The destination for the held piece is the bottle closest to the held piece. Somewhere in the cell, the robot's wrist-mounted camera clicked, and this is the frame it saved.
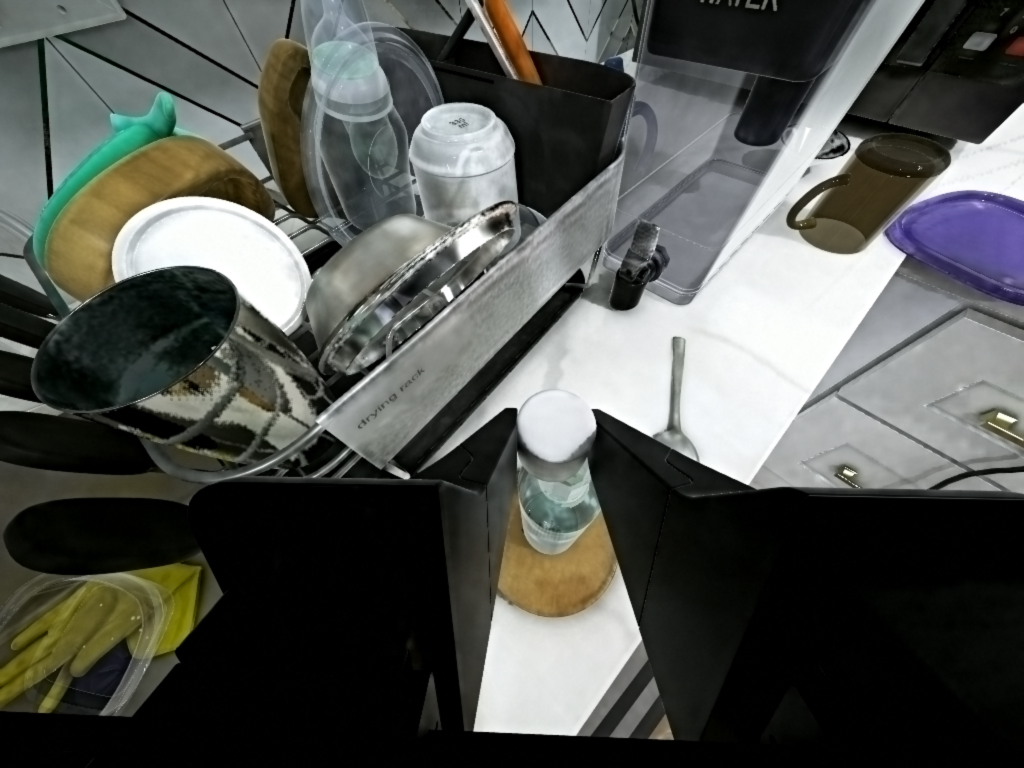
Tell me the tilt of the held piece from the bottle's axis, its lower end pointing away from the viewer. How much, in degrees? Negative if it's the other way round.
1
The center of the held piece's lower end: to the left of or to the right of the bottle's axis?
Left
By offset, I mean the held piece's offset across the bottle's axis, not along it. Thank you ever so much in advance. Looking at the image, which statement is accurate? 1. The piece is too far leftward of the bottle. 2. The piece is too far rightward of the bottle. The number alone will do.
1
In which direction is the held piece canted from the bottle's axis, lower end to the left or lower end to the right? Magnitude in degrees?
1° left
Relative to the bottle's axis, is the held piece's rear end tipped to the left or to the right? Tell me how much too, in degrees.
1° right
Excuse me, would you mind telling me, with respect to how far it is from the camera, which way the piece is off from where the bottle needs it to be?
Too far from the camera
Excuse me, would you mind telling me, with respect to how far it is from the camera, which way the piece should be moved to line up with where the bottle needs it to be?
Nearer the camera
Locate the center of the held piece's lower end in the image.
(551, 447)
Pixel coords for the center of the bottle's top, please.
(568, 463)
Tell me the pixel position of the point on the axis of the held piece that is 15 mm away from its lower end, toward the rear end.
(554, 430)
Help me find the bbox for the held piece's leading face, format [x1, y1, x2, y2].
[517, 416, 586, 482]
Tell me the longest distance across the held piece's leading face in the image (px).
70
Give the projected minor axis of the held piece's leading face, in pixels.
65
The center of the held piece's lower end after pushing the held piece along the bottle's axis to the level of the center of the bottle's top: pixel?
(550, 451)
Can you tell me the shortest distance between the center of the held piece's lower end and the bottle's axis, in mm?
7.1
